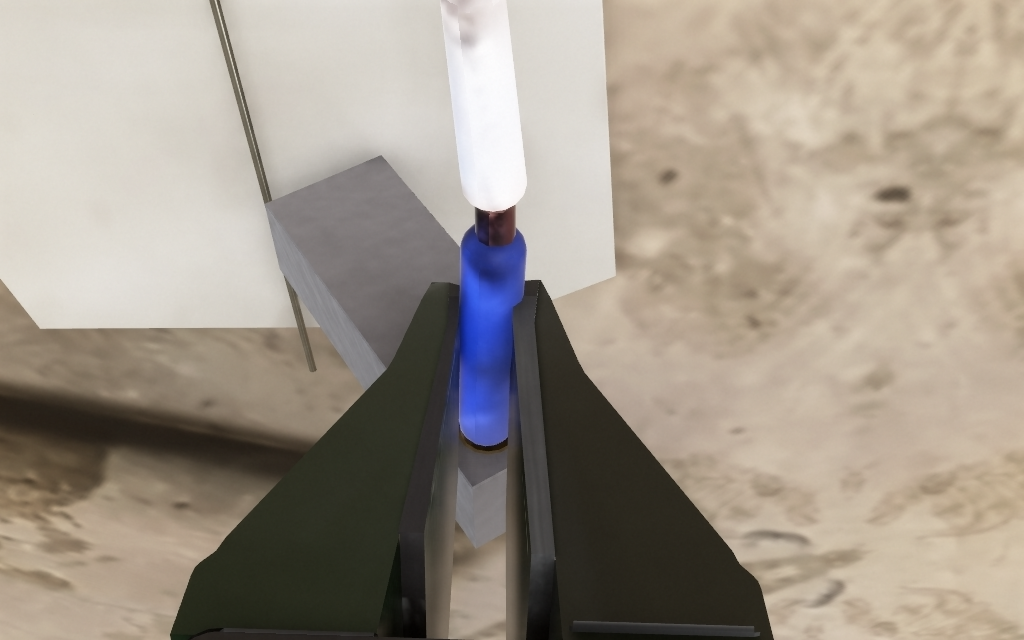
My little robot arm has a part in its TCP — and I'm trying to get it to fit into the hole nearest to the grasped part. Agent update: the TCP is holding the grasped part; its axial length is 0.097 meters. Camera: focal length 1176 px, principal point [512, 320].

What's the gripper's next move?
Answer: Swing the part's back end 2° away from the camera, pivoting on its leading end. Shift the part 1 mm right and 5 mm away from the camera. Then push it straight in.

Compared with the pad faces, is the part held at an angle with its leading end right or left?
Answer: Right
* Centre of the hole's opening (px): [489, 426]
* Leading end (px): [487, 429]
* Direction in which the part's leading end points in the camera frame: [0.00, 0.62, 0.79]

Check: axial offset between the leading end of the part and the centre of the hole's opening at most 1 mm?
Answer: No
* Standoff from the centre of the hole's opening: 6 mm
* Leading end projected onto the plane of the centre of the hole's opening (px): [487, 446]
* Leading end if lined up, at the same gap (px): [489, 408]
